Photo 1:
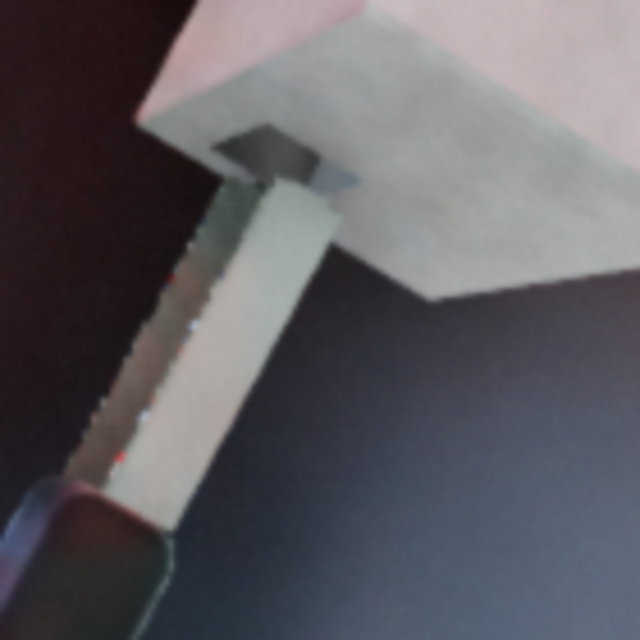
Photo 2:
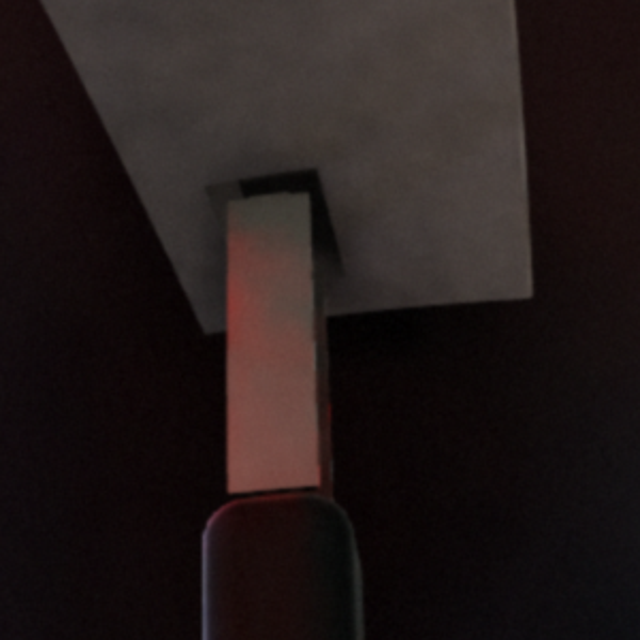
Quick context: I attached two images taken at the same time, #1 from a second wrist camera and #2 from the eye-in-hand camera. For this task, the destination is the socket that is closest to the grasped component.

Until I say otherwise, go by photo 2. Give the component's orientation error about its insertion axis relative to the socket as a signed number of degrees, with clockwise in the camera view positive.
4°
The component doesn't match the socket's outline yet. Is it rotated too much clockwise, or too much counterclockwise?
It's rotated too much clockwise.
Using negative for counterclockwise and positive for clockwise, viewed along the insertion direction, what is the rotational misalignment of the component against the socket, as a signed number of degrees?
+4°
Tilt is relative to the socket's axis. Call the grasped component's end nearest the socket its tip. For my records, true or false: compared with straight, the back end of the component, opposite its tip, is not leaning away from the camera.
False
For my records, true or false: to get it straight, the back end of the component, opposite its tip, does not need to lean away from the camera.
True
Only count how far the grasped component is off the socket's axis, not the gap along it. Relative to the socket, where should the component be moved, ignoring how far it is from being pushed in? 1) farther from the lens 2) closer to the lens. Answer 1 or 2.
1
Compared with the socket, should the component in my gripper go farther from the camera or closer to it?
It should go farther from the camera.
